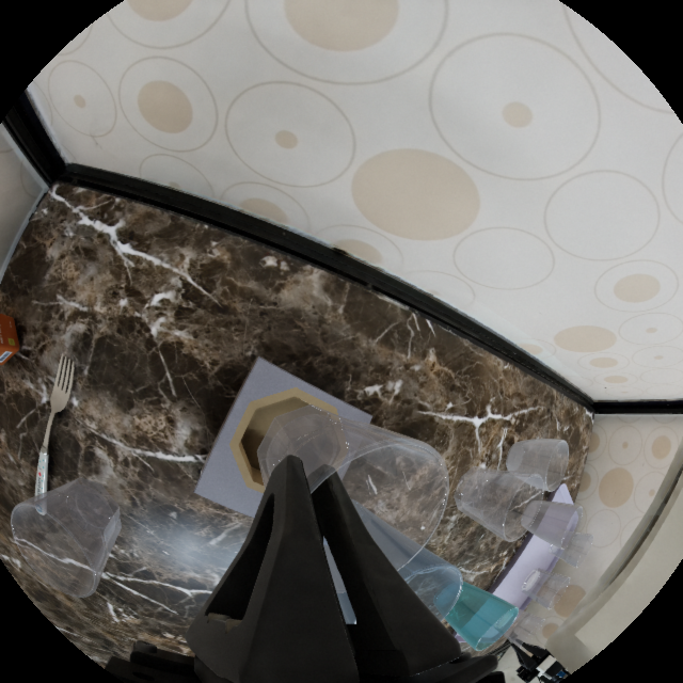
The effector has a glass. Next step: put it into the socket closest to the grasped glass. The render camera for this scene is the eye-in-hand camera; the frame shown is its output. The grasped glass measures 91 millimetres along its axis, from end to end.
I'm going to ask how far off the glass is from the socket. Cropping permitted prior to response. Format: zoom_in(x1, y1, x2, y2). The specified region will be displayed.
zoom_in(210, 350, 460, 600)
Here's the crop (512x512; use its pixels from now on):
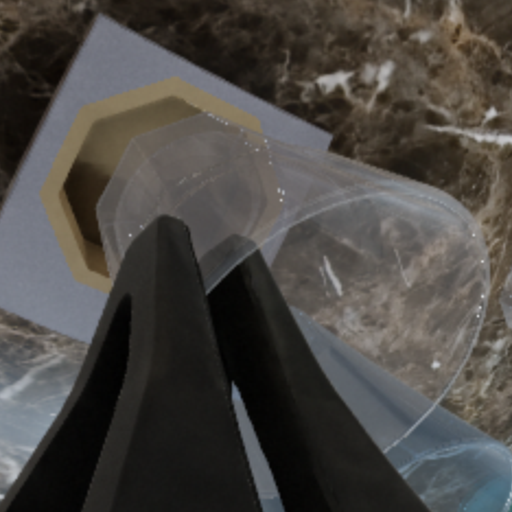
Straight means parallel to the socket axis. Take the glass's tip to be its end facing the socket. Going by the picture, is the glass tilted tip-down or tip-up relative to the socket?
tip-up
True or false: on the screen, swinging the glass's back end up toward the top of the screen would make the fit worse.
False
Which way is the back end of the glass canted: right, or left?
It's canted right.
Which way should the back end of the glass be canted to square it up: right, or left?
It should be canted left.
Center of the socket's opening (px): (166, 201)
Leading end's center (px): (195, 206)
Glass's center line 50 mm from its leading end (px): (258, 278)
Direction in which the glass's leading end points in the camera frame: [-0.44, -0.04, 0.90]
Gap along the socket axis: 7.0 mm
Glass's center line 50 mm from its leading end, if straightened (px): (241, 256)
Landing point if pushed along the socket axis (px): (190, 200)
